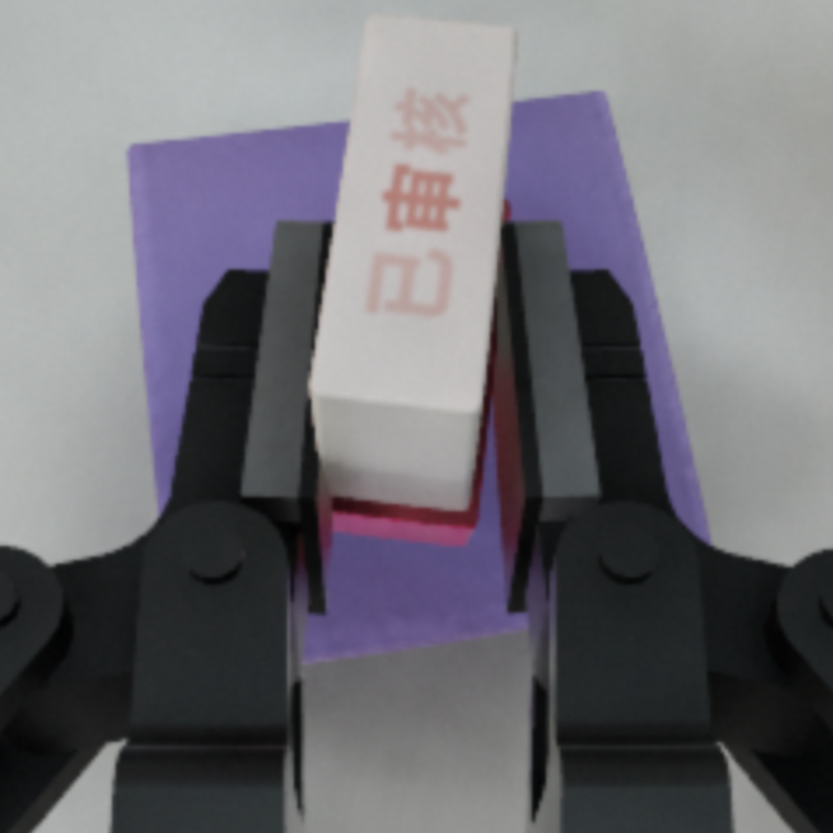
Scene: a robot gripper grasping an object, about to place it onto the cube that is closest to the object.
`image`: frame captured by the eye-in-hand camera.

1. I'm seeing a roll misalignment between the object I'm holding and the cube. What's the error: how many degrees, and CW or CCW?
16° CW
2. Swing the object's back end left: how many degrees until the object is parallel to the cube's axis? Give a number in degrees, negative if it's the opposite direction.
-4
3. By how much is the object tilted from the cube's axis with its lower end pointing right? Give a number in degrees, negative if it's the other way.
4
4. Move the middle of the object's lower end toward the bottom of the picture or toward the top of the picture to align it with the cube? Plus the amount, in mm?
4.0 mm up
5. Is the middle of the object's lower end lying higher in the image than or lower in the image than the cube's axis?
Lower
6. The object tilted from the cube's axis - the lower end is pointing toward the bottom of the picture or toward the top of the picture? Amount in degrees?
0 degrees
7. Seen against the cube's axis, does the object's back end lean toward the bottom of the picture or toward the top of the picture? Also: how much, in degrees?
0 degrees
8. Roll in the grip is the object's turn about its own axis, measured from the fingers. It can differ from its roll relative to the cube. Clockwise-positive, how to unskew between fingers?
-7°
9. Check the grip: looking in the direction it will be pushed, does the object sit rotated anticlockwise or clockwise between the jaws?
It sits rotated clockwise between the jaws.
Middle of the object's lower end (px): (413, 389)
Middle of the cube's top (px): (412, 364)
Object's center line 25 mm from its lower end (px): (415, 335)
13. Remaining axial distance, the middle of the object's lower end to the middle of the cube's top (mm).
Hard to tell when looking along the axis: about 0 to 14 mm. A side view would settle it.
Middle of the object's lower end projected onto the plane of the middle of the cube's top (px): (411, 395)
